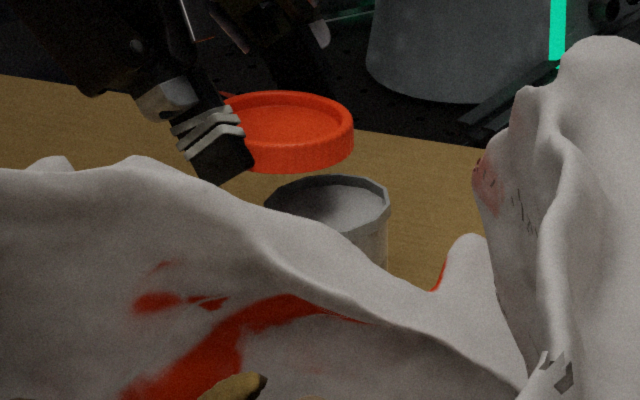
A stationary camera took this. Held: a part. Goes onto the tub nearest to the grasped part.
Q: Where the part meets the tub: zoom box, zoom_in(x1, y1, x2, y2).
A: zoom_in(70, 0, 440, 370)
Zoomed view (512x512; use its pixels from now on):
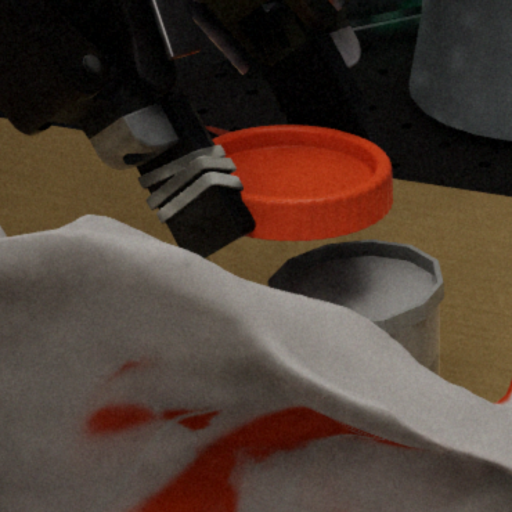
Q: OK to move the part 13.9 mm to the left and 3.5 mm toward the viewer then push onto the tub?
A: Not yet. That move goes the wrong way. Tilt the part's back end 6 degrees to the left and 2 degrees toward the viewer, pivoting on its lower end. Move the part 13.9 mm to the right and 3.5 mm toward the viewer. Then guide it straight on.
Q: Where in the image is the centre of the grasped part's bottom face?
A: [290, 199]
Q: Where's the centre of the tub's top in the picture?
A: [354, 280]
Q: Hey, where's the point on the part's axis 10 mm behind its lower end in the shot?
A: [290, 162]
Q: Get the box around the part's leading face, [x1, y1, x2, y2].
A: [187, 159, 393, 242]
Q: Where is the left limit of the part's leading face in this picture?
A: [187, 199]
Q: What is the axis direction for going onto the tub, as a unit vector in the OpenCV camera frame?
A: [0.09, 0.88, 0.47]
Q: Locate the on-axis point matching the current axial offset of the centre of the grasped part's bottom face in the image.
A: [346, 199]
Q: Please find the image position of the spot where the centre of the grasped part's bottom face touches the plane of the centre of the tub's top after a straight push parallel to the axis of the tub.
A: [299, 280]
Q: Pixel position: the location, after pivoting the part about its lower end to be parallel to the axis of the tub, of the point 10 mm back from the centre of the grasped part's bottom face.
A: [286, 163]
